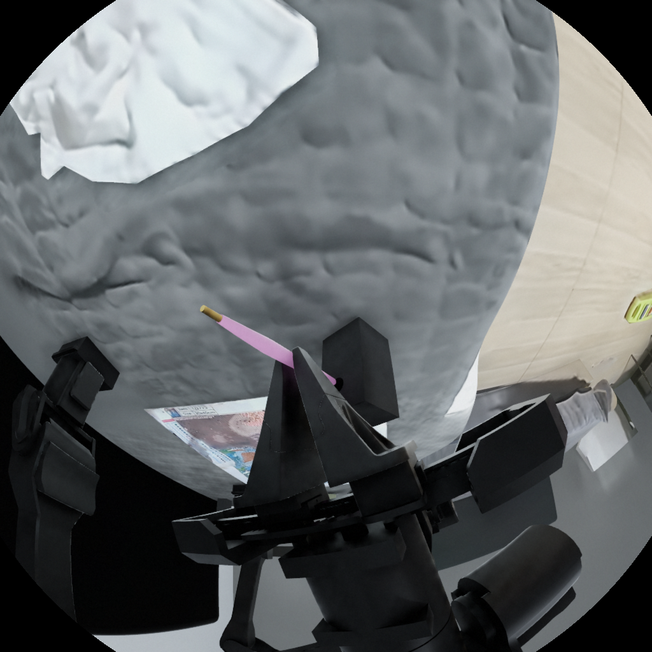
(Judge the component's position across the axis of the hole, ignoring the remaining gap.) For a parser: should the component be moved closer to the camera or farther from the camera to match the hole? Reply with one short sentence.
It should be moved closer to the camera.

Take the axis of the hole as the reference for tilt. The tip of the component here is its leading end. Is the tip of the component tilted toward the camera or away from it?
away

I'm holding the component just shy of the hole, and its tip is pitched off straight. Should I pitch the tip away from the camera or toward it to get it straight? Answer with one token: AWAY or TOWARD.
TOWARD
